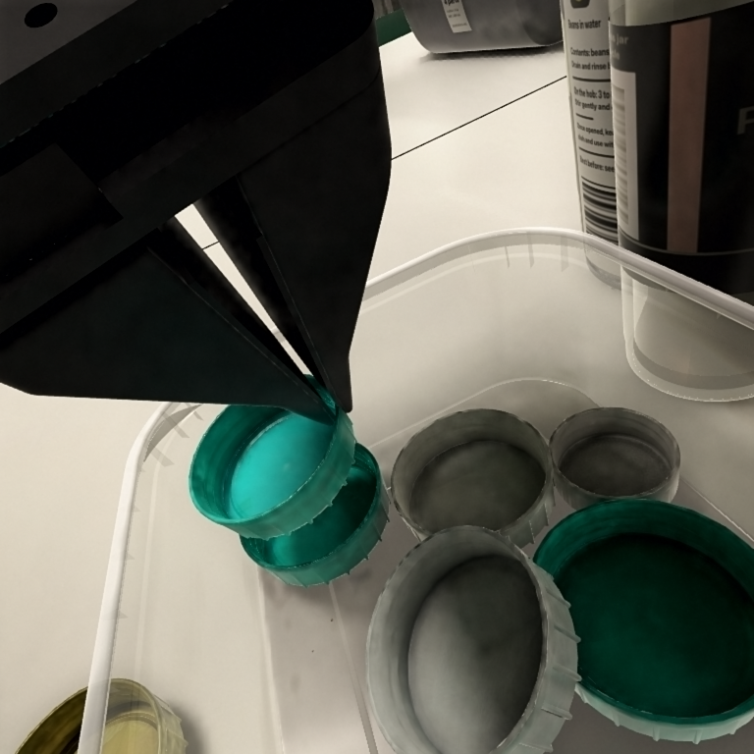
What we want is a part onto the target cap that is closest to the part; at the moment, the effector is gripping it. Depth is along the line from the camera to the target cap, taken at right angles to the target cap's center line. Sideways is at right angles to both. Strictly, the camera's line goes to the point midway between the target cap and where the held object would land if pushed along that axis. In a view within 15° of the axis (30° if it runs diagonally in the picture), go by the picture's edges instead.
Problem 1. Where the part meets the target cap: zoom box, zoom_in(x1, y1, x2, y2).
zoom_in(110, 370, 430, 690)
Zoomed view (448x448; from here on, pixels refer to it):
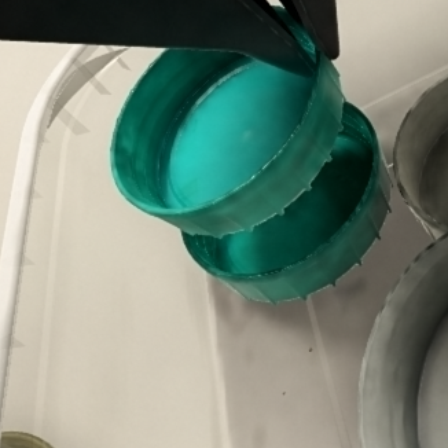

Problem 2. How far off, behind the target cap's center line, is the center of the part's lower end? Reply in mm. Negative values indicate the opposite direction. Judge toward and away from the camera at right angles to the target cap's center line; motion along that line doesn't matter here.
0

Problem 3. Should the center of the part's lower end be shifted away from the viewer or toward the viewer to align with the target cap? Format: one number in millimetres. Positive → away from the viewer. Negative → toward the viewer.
0

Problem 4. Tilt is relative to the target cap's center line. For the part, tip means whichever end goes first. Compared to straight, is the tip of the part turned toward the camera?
No

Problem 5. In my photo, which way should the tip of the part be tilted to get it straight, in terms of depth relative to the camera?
Toward the camera

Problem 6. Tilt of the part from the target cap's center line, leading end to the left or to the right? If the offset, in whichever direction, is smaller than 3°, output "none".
right

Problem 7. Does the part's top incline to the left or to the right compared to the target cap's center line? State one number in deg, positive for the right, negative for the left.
-8

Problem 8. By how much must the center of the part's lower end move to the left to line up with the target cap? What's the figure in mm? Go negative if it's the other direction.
0
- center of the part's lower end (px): (248, 134)
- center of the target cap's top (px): (277, 176)
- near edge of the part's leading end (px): (298, 204)
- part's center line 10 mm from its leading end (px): (218, 105)
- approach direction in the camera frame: [0.33, 0.74, 0.59]
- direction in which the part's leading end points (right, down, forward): [0.40, 0.62, 0.68]
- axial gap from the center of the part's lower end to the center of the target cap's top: 13 mm
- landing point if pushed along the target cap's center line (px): (277, 175)
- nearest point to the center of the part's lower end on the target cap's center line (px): (249, 134)
